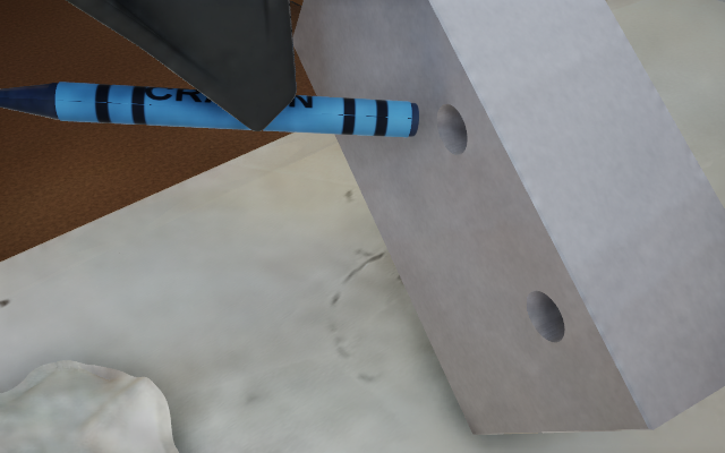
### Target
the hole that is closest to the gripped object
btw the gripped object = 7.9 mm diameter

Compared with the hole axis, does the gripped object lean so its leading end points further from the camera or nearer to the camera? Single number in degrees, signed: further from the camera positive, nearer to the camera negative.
-15.0
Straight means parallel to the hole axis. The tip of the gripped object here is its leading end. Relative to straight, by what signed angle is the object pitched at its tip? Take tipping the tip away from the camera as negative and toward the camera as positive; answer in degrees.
+15.0°
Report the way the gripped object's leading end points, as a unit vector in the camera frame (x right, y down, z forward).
[0.99, 0.03, 0.14]
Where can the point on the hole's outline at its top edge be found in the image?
[443, 104]
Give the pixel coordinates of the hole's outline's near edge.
[465, 125]
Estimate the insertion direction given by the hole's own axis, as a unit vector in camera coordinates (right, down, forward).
[0.87, -0.33, 0.36]
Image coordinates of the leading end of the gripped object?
[416, 120]
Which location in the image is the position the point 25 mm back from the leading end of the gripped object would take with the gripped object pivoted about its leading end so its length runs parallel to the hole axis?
[313, 152]
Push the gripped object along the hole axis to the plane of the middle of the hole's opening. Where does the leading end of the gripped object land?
[439, 112]
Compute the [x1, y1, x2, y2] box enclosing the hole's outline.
[436, 104, 467, 154]
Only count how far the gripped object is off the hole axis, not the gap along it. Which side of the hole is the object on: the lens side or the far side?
the far side
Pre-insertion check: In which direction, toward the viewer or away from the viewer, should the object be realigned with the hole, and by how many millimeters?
Toward the viewer, 2.8 mm
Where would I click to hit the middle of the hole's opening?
[451, 129]
